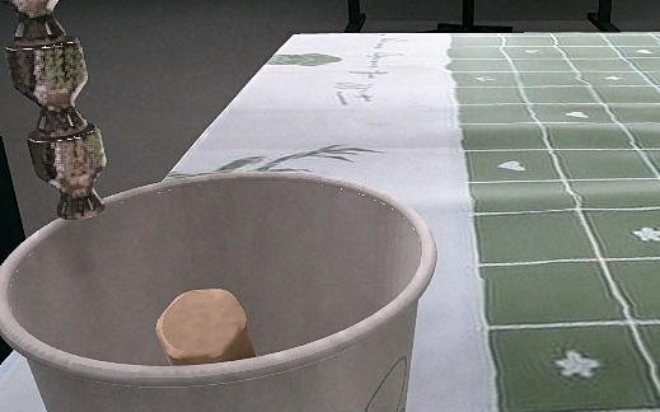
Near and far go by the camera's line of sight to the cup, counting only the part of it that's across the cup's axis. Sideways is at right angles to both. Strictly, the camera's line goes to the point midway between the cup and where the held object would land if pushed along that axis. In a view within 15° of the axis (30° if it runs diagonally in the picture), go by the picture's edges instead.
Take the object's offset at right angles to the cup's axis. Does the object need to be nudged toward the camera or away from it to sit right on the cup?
Toward it
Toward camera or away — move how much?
19.5 mm toward the camera.
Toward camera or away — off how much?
19.5 mm away from the camera.
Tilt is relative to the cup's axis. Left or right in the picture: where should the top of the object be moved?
Right
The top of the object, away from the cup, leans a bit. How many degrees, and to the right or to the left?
2° to the left
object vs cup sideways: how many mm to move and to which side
23.7 mm, right
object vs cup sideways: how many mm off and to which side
23.7 mm, left
